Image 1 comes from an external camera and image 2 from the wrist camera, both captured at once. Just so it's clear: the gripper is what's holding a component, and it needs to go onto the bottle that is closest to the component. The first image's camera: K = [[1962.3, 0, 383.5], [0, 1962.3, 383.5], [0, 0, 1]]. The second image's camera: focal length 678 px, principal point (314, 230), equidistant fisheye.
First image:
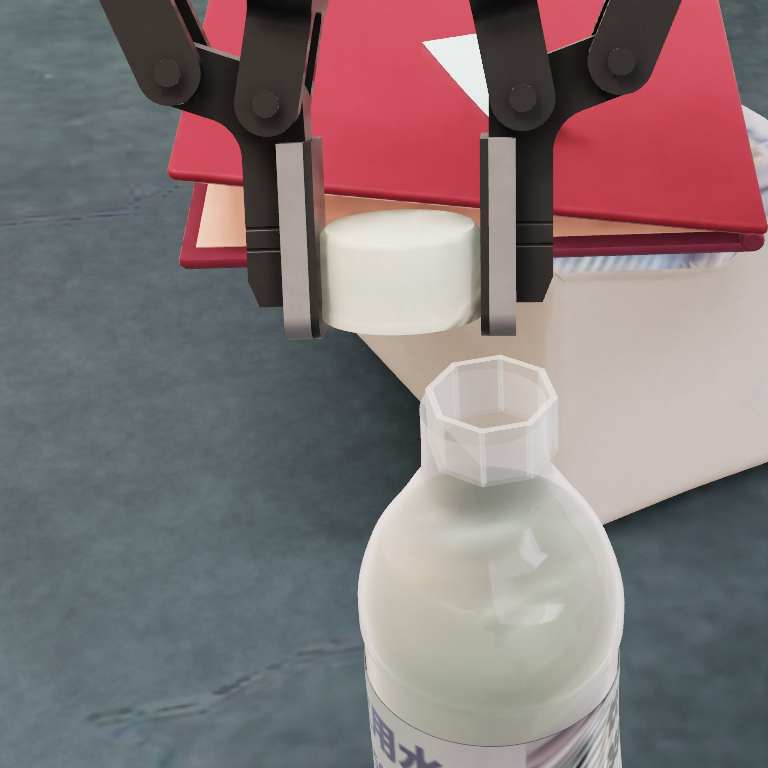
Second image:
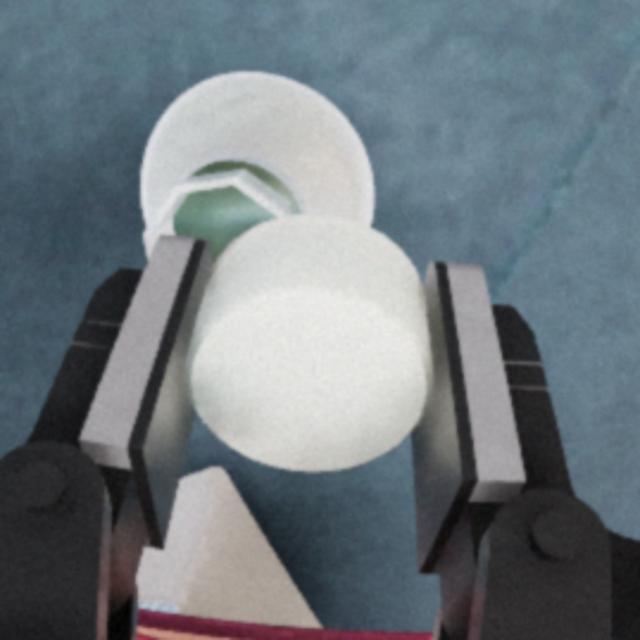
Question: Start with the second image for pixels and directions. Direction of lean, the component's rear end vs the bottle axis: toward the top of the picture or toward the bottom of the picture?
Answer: Down
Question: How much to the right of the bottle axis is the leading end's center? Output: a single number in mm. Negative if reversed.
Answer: 16
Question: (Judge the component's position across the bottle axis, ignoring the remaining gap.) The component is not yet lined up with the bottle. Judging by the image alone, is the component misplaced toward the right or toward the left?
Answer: Toward the right
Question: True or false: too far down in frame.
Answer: True
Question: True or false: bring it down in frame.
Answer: False
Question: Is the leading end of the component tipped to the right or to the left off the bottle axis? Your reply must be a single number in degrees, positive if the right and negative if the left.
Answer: 2
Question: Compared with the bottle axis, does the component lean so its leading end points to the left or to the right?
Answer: Right
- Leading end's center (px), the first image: (403, 311)
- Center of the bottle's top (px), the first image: (491, 392)
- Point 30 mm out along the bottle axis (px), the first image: (487, 263)
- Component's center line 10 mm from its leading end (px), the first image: (401, 261)
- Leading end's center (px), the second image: (313, 313)
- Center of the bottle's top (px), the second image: (217, 253)
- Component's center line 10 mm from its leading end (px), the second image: (310, 358)
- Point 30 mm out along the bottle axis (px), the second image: (181, 305)
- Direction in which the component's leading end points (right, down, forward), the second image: [0.04, -0.48, 0.88]
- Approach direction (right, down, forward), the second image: [0.01, -0.18, 0.98]
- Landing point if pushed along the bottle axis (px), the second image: (315, 281)
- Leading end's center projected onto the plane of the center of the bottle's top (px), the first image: (407, 385)
